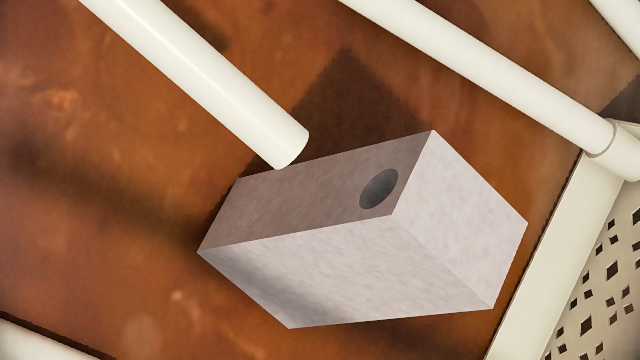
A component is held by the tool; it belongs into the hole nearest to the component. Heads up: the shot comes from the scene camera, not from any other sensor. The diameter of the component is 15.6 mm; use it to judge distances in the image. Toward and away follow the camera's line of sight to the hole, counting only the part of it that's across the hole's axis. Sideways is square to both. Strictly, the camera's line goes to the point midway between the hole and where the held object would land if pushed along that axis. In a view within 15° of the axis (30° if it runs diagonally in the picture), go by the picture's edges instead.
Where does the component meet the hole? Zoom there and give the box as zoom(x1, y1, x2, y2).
zoom(150, 0, 470, 320)
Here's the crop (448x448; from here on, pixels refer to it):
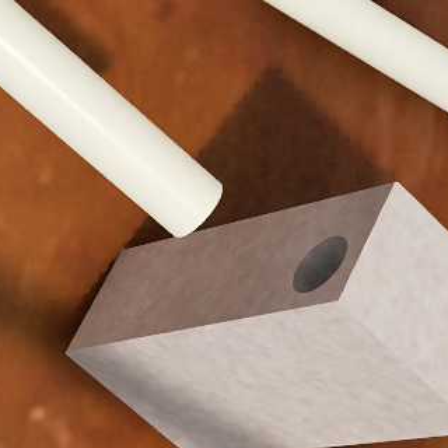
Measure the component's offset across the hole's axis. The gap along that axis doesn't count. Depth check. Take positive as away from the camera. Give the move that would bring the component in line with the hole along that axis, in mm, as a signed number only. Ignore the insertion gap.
+6
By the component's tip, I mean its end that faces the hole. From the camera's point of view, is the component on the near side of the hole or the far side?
The near side.
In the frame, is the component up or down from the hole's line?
It's down from the line in the frame.
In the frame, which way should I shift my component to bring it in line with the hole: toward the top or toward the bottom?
top
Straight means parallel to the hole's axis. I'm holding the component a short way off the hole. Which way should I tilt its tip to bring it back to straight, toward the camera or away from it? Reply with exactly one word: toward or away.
away
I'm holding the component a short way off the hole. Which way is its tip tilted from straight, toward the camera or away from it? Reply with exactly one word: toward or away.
toward
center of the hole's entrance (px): (319, 264)
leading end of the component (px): (198, 210)
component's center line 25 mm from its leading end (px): (116, 139)
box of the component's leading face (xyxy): [174, 183, 223, 237]
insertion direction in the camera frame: [0.67, 0.61, 0.43]
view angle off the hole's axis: 62°
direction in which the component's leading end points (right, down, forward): [0.71, 0.61, 0.35]
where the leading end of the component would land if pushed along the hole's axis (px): (300, 303)
